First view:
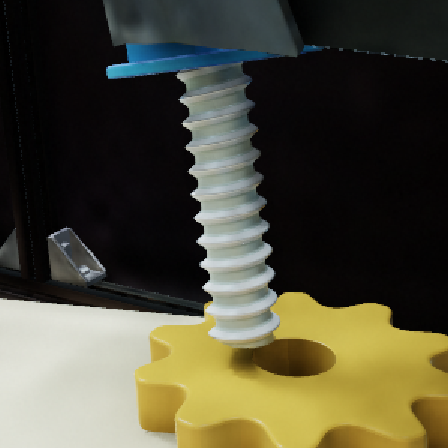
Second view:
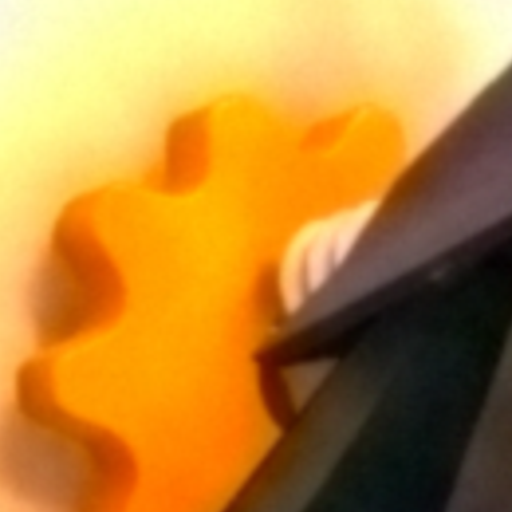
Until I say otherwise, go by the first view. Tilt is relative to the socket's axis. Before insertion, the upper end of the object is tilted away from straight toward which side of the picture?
Left
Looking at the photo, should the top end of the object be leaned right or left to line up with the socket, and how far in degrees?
Right, 4°
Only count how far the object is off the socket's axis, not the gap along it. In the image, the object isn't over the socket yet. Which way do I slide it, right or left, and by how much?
Right, 8 mm
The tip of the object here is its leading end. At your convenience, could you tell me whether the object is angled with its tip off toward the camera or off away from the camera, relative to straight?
Toward
